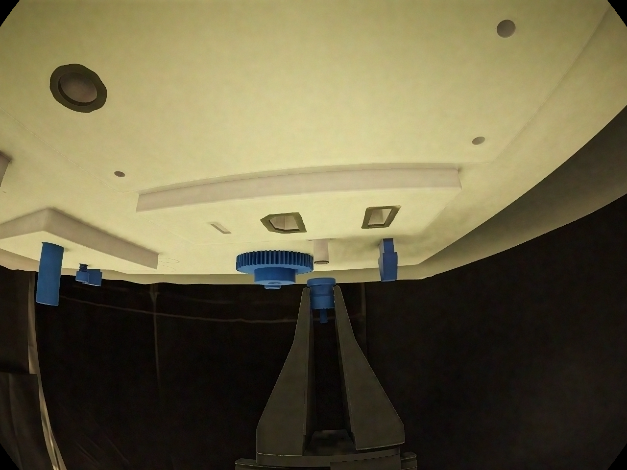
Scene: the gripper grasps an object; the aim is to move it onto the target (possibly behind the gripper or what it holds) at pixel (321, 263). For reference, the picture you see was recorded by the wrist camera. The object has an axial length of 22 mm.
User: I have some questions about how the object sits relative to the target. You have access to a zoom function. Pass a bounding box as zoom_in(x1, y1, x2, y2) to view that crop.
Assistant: zoom_in(270, 230, 390, 350)
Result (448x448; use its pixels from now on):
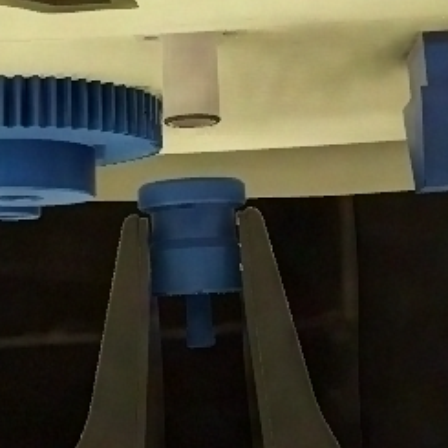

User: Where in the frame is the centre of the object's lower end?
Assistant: [190, 183]

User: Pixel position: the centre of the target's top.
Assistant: [192, 123]

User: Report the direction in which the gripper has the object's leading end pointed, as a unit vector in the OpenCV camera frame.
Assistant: [-0.05, -0.95, 0.30]

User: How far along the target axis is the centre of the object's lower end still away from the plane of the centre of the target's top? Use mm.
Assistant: 10 mm

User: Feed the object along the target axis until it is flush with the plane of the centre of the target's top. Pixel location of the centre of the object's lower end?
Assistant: [188, 114]

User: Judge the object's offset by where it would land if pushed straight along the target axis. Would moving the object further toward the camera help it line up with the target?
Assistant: No

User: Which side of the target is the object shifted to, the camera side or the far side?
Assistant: The camera side, 7 mm.

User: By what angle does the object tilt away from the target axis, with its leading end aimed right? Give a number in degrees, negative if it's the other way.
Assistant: -1

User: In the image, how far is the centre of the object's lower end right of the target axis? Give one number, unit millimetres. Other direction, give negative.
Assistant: -1

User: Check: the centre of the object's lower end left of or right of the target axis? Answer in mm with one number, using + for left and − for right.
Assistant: 1
